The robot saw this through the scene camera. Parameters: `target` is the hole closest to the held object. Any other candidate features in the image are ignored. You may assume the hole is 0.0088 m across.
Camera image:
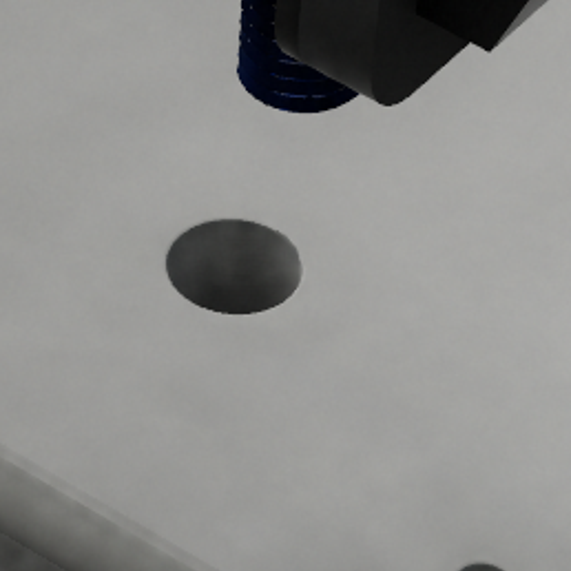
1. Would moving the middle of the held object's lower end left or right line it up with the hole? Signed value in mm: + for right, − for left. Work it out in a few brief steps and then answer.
Lower end at (304, 72), hole at (234, 265)
Gap along the axis ≈ 25.8 mm
Pushed straight in, it lands at (278, 370)
Its miss has a component of 52.0 px right
Scale that way ≈ 15.21 px/mm
Offset = 52.0 / 15.21 = 3.4 mm
Answer: -3.4
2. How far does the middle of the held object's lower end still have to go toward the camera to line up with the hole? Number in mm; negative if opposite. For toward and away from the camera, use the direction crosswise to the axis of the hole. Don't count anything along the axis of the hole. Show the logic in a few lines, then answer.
Lower end at (304, 72), hole at (234, 265)
Gap along the axis ≈ 25.8 mm
Pushed straight in, it lands at (278, 370)
Its miss has a component of 101.6 px toward the camera
Scale that way ≈ 10.66 px/mm
Offset = 101.6 / 10.66 = 9.5 mm
Answer: -9.5
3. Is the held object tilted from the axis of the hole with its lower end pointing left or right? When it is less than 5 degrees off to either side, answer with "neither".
neither
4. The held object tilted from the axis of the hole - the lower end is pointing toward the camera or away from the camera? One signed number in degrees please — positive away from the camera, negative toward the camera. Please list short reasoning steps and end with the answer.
If it were straight, the held object would be seen about 49° from end-on
It's seen about 49° from end-on
Its back end leans 49 - 49 = 0°
Answer: 0
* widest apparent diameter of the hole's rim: 133 px
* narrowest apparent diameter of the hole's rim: 92 px
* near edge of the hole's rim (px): (230, 312)
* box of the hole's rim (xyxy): [167, 219, 300, 312]
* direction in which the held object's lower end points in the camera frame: [-0.10, 0.69, 0.72]
